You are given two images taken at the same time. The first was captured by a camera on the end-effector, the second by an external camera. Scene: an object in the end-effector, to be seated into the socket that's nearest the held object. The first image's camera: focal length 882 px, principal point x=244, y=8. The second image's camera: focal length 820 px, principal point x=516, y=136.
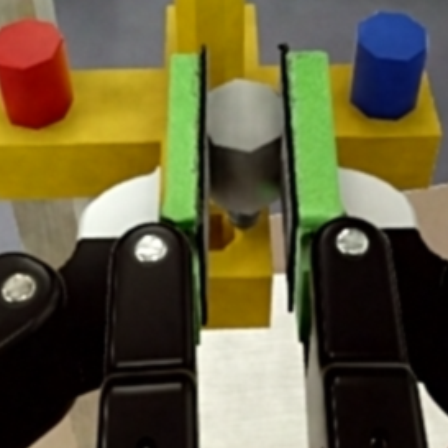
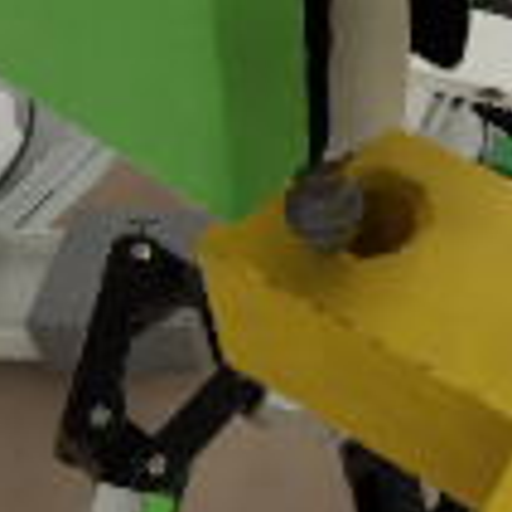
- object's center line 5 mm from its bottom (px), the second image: x=323, y=204
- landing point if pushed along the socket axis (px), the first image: x=243, y=228
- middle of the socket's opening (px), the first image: x=214, y=227
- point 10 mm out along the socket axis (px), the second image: x=369, y=138
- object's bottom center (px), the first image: x=243, y=224
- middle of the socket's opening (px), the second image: x=371, y=211
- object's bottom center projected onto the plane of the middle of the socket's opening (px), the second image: x=329, y=252
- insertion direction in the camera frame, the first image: [-0.01, 0.75, 0.66]
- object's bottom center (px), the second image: x=329, y=243

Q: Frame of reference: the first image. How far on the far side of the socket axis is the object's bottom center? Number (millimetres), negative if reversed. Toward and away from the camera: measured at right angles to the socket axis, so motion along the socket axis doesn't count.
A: -0.2

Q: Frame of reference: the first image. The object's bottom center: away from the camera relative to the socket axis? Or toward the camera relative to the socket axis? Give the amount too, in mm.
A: toward, 0.2 mm
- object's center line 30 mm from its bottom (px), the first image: x=243, y=139

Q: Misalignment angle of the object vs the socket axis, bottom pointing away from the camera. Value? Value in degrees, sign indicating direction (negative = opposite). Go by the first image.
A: 4

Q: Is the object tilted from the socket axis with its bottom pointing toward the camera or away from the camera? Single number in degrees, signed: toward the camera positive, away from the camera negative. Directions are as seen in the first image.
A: -4
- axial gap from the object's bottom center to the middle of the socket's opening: 1.4 mm
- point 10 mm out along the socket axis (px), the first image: x=213, y=199
